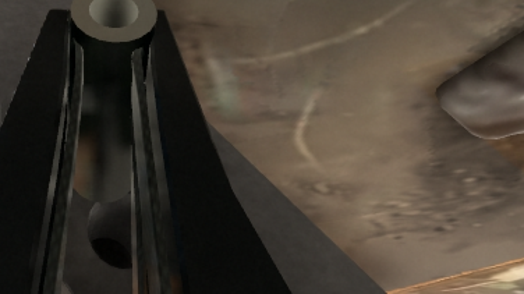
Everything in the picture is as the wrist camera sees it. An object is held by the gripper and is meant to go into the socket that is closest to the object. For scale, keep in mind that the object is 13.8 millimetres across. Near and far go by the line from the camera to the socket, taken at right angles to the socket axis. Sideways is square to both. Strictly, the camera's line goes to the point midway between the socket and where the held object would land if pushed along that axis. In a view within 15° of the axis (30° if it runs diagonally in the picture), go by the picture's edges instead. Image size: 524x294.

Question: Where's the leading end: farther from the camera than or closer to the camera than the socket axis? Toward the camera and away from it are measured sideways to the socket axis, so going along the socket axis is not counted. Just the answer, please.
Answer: Farther

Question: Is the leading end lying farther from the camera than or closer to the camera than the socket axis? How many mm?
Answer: 3.0 mm farther

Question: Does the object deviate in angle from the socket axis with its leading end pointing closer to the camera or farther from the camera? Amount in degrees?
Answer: 5 deg closer

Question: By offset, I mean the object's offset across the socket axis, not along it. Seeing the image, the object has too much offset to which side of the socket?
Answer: The left

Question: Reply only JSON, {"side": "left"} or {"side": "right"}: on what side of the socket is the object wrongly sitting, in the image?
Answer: {"side": "left"}

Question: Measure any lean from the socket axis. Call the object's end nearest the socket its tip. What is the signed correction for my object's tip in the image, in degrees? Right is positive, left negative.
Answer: -7°

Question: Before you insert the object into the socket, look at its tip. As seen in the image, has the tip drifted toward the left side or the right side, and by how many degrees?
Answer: The right side, 7 degrees

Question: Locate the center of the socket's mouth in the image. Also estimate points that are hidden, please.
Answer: [121, 228]

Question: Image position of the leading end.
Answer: [102, 168]

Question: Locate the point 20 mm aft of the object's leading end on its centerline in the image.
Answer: [107, 101]

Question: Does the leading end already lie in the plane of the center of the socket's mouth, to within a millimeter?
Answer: No

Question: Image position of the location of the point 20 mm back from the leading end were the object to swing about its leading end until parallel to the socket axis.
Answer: [116, 114]

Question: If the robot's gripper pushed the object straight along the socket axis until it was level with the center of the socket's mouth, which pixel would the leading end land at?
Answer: [93, 199]

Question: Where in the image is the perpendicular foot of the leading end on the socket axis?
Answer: [133, 198]
